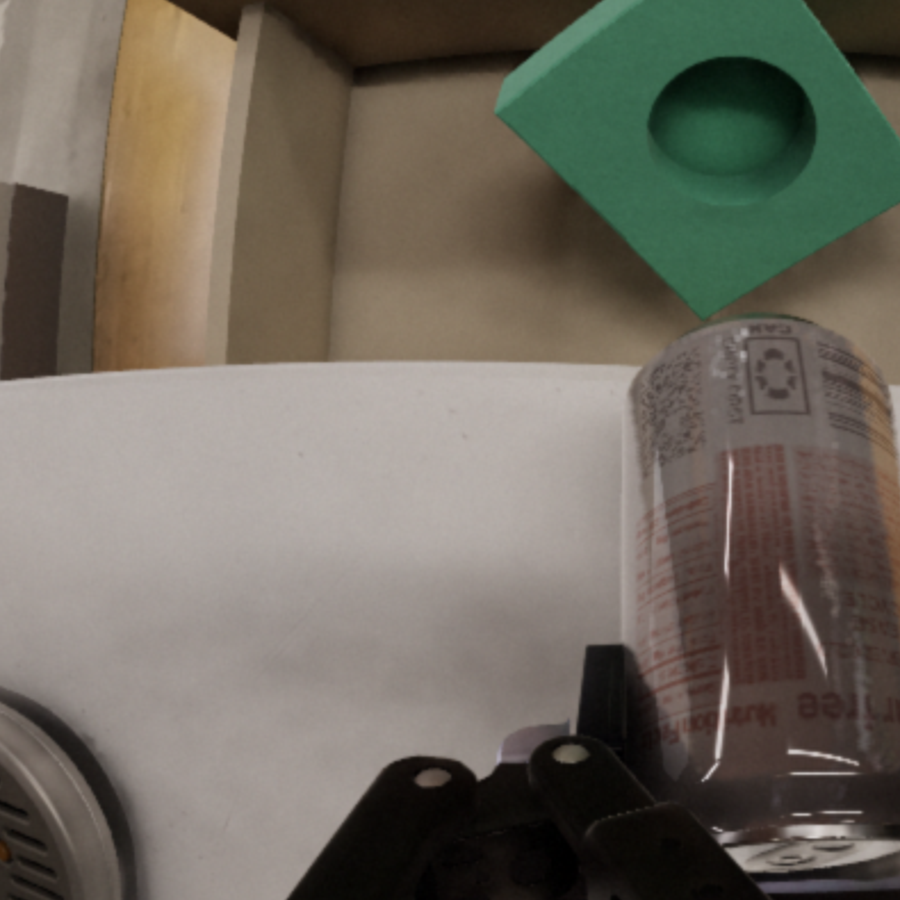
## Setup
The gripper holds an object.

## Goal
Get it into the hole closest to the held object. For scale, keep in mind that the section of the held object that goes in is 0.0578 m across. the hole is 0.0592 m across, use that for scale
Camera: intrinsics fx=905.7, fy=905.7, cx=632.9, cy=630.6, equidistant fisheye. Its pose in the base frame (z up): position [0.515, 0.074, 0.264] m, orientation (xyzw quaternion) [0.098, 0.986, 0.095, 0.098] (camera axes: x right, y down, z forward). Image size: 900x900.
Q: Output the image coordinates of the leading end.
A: (753, 384)
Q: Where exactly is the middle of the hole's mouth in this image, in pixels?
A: (732, 133)
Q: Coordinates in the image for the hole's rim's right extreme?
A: (815, 117)
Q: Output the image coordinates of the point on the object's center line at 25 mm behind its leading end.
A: (763, 477)
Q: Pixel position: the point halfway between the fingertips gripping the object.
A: (770, 680)
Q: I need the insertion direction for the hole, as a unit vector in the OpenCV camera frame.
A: [-0.02, -0.81, 0.58]
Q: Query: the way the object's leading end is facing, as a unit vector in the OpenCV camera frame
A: [0.00, -0.91, 0.42]
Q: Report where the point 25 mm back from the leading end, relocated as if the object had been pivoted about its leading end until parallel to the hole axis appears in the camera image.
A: (767, 462)
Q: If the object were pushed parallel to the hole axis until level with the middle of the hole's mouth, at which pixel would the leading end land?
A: (702, 128)
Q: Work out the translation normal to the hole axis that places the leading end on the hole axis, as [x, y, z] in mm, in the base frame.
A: [-9.7, 3.2, -3.1]
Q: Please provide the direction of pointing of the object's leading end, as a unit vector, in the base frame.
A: [-0.06, -0.80, -0.59]
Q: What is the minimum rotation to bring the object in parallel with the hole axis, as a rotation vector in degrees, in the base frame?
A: [10, -3, 3]
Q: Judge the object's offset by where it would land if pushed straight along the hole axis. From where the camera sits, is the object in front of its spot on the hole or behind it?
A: in front
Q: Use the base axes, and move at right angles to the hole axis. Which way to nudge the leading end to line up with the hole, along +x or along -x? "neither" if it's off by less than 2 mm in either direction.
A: -x
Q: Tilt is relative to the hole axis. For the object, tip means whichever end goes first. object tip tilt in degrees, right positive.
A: 4
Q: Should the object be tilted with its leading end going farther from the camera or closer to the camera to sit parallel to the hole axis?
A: farther
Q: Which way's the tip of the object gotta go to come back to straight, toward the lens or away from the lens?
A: Away
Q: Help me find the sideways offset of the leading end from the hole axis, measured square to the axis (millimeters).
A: 11
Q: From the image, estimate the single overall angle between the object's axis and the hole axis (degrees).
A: 11
